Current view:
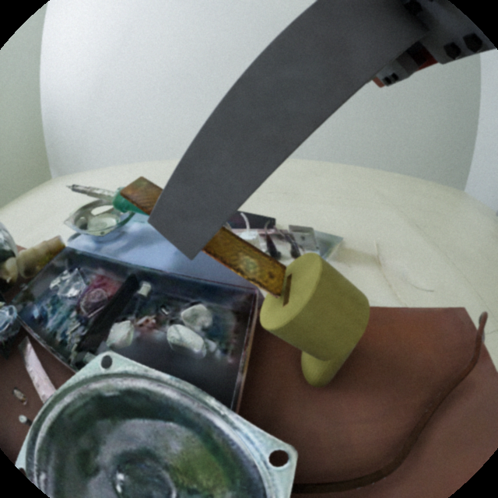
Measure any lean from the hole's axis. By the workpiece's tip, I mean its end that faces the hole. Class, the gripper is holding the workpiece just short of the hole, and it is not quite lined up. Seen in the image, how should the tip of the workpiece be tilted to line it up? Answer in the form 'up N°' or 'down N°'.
down 4°

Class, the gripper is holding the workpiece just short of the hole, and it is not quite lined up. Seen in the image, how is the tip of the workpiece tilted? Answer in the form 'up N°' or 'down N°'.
up 4°

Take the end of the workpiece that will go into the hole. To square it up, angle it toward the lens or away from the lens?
Away from the lens

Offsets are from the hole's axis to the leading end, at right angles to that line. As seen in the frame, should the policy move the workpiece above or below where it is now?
Below

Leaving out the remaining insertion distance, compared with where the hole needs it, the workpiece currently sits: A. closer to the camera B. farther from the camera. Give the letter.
B

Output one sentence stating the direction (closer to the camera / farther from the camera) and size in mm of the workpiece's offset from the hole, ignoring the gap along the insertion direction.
The workpiece is 4 mm farther from the camera.
